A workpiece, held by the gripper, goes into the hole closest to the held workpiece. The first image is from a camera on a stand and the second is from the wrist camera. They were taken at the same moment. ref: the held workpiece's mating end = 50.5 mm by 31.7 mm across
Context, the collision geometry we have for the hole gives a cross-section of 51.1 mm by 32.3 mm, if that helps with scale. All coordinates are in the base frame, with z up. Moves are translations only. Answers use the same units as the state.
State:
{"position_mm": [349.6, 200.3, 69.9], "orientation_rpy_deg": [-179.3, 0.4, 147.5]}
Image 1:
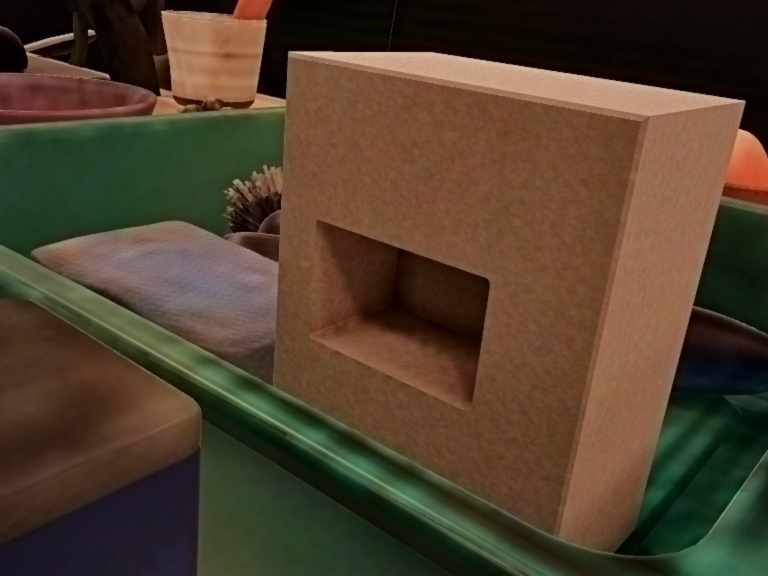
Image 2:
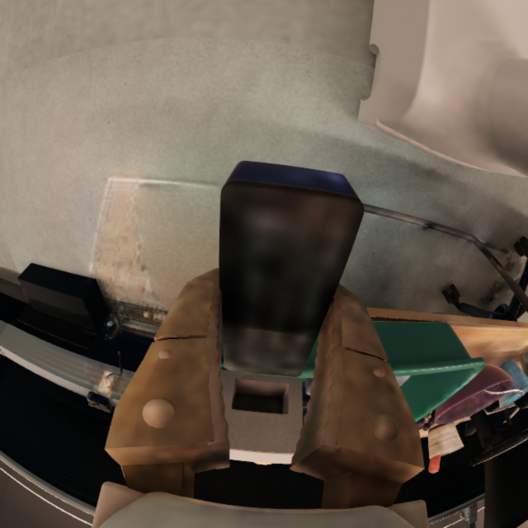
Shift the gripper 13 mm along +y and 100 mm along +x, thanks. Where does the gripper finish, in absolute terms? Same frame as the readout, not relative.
[449.6, 213.3, 69.9]

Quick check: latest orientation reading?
[-179.3, 0.4, 147.5]
